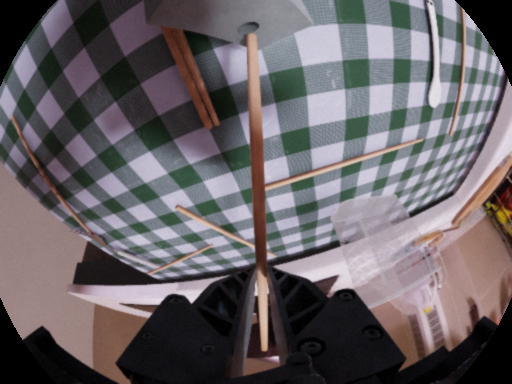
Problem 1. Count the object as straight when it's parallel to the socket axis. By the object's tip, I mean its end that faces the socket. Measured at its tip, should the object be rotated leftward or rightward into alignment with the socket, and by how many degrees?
Leftward, 14°
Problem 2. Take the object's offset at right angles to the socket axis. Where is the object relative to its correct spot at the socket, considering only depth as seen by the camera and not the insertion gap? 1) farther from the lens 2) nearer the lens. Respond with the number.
1
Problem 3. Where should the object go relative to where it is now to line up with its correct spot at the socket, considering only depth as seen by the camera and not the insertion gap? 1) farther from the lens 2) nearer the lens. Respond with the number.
2
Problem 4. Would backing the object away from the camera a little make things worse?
Yes
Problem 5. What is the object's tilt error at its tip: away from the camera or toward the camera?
The tip is off by 4° toward the camera.
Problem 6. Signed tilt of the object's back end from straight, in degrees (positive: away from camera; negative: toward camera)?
+4°
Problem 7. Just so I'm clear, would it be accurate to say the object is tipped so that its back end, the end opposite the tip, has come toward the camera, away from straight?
No
